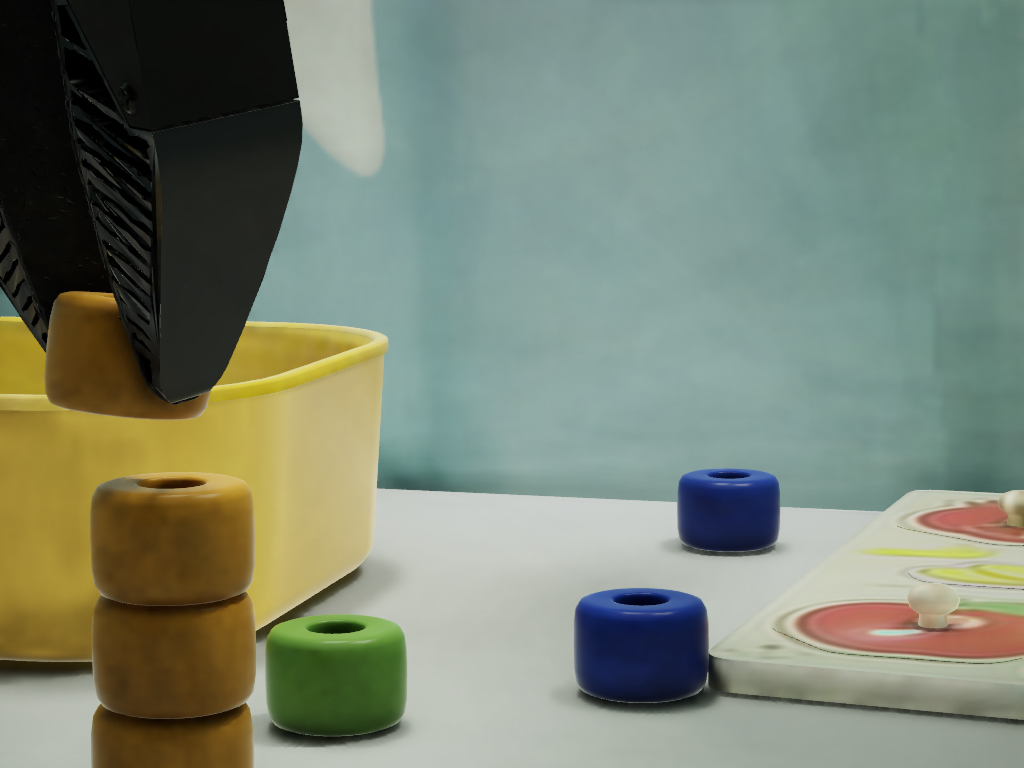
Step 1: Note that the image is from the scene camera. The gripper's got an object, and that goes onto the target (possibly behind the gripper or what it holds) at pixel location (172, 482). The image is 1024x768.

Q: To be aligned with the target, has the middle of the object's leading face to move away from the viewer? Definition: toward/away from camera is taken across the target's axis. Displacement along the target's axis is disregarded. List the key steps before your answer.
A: Lower end at (125, 411), target at (172, 482)
Gap along the axis ≈ 12.9 mm
Pushed straight on, it lands at (127, 486)
Its miss has a component of 2.9 px toward the viewer
Scale that way ≈ 0.94 px/mm
Offset = 2.9 / 0.94 = 3.1 mm
=> Yes
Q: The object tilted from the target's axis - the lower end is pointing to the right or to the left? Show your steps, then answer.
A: Lower end at (125, 411)
10 mm back along its center line: (130, 352)
If it were straight, that would be at (123, 352)
The difference has a component of 7.1 px to the right
At about 5.99 px/mm, that's 7.1 / 5.99 = 1.2 mm
Its top leans asin(1.2 / 10) = 7° that way, so its lower end points to the left
=> Left
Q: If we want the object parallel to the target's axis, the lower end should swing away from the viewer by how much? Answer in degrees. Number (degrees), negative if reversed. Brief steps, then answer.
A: If it were straight, the object would be seen about 82° from end-on
It's seen about 85° from end-on
Its top leans 85 - 82 = 3° away from the viewer, so its lower end points toward the viewer
=> +3
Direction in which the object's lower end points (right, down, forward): [-0.11, 0.99, 0.07]
